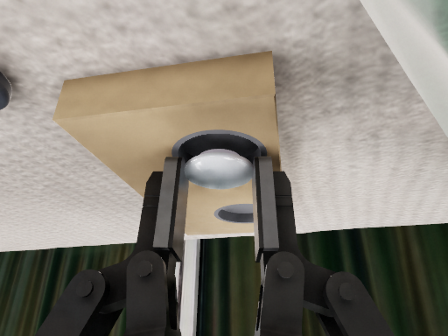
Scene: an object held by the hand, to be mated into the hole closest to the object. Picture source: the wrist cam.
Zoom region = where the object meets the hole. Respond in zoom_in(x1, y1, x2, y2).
zoom_in(180, 80, 320, 220)
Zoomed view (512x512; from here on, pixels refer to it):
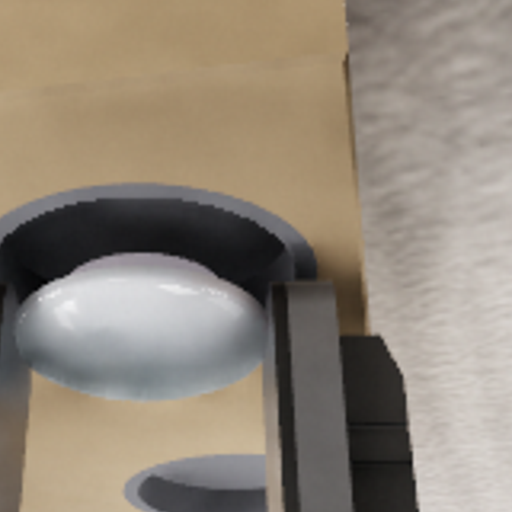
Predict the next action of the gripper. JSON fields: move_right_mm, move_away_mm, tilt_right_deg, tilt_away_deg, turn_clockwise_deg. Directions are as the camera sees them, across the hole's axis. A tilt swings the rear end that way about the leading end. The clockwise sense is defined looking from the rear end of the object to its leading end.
{"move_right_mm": 0.0, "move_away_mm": -3.4, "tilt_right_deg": 0, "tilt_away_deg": 2, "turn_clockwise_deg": 0}
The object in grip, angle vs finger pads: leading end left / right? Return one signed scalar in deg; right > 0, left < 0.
0
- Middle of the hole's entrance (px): (143, 279)
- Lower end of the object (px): (143, 296)
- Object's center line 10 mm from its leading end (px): (141, 374)
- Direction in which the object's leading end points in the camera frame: [0.01, -0.88, 0.48]
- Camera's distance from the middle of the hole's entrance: 13.1 cm
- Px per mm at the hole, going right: 8.8
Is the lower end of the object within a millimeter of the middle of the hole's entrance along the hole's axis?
Yes
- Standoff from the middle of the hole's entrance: 0.5 mm
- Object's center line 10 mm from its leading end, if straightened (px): (141, 375)
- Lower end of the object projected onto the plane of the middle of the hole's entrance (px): (143, 293)
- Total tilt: 2°
